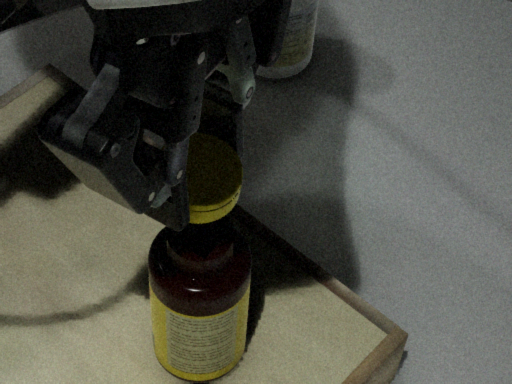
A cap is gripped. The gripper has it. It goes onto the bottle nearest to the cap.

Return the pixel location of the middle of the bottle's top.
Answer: (200, 233)
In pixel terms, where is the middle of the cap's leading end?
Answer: (195, 185)
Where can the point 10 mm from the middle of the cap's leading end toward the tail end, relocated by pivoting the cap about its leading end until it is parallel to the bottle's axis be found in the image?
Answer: (195, 171)
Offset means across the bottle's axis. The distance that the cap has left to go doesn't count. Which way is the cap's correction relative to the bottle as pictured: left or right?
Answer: Right
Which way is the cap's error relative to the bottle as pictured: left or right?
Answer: Left
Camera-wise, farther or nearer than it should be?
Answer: Farther
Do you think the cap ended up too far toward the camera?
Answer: No
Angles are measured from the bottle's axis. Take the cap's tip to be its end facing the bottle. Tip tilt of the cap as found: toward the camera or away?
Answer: As found, the tip is tilted 6° away from the camera.
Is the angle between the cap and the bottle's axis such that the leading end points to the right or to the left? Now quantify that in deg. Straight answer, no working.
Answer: Left, 6 degrees
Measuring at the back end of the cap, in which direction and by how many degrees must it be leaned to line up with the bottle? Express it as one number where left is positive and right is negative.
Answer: +6°
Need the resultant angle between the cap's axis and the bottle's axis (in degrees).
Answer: 8 degrees
